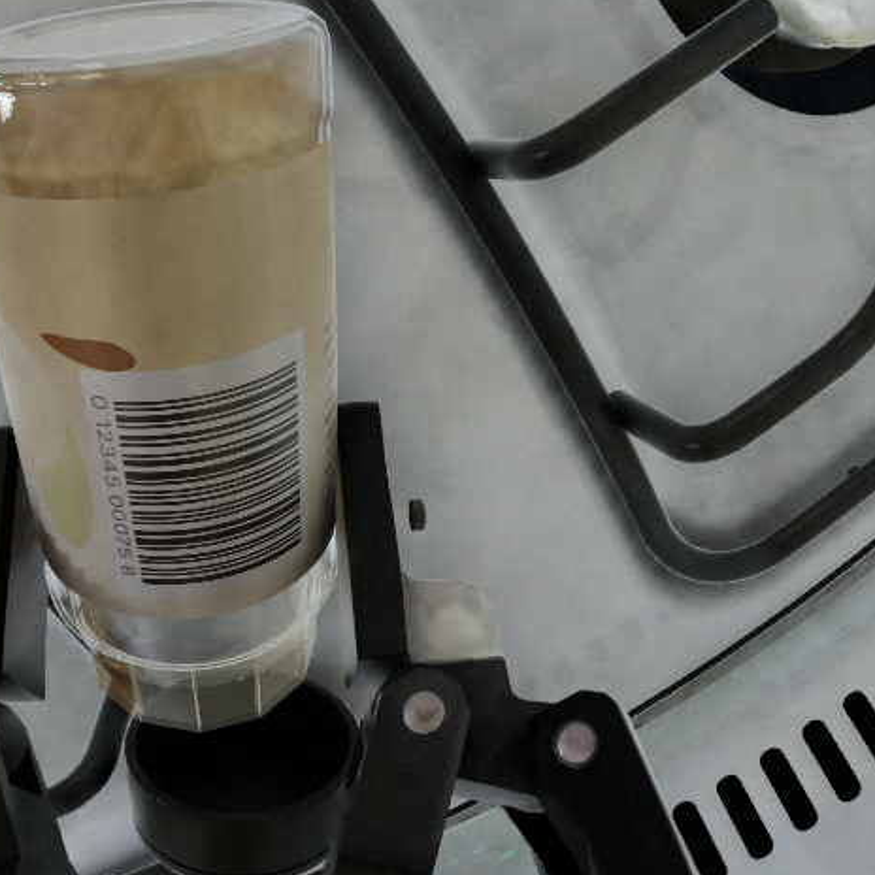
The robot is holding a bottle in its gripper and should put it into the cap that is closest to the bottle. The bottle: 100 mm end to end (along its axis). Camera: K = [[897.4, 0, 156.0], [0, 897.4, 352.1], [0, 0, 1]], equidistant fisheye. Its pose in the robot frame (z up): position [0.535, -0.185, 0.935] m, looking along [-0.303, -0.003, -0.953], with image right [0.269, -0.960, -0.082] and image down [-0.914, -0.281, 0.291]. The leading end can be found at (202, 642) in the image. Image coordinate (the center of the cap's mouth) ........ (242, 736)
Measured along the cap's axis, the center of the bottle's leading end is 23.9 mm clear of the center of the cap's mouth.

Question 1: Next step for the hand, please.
Tilt the bottle's tail end 2° right and 13° to the far side, pivoting on its leading end. Shift the bottle 0.66 cm right and 0.22 cm to the far side. Then guide it straight in.
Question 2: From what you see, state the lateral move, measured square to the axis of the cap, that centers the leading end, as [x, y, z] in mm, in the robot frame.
[2.1, -6.1, -2.5]
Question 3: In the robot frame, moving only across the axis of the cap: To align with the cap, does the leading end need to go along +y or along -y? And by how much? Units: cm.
-y, 0.61 cm
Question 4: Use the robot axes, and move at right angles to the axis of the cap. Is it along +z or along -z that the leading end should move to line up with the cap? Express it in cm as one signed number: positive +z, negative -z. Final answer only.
-0.25
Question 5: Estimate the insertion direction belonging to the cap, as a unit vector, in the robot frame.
[-0.94, -0.33, 0.00]
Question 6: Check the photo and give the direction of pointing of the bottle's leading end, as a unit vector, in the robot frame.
[-0.91, -0.35, -0.22]
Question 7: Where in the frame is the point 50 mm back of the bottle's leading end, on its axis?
(173, 393)
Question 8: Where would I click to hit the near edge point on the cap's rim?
(247, 813)
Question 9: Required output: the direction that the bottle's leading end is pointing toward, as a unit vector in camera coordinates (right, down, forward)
[0.11, 0.87, 0.49]
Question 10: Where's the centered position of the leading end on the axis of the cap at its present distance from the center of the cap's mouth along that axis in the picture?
(240, 633)
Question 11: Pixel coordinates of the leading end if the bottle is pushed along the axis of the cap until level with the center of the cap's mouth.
(207, 746)
